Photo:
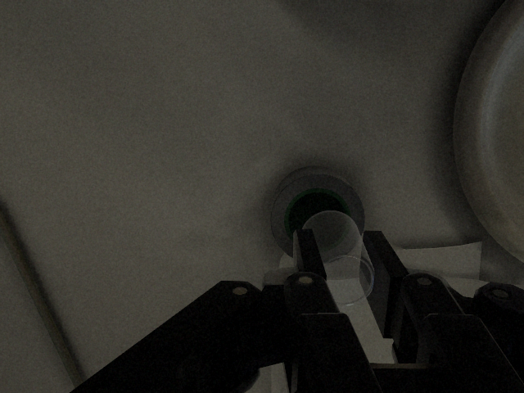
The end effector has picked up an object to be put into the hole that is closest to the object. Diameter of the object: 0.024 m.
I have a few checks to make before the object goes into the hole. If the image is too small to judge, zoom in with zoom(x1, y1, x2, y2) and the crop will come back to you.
zoom(260, 180, 420, 340)
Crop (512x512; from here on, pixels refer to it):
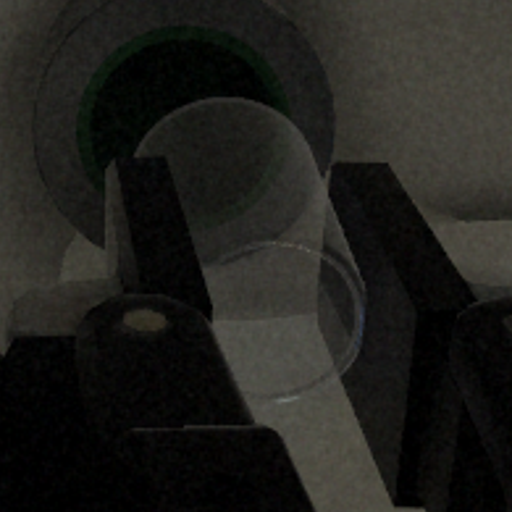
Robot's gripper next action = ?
Swing the object's back end 8 degrees toward the camera, pivoting on its leading end. Move the object 3 mm left and 4 mm toward the camera. Then guide it straight in.
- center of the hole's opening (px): (183, 130)
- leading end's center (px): (221, 184)
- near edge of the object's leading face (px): (195, 101)
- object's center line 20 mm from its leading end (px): (248, 259)
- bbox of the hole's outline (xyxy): [90, 39, 276, 218]
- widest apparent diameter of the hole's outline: 187 px
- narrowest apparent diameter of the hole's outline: 178 px
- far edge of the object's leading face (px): (245, 264)
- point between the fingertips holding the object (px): (239, 231)
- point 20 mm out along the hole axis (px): (195, 174)
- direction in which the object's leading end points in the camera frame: [-0.02, -0.34, 0.94]
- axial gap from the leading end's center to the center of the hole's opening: 14 mm
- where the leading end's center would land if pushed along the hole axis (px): (210, 152)
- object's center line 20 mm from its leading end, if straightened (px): (238, 238)
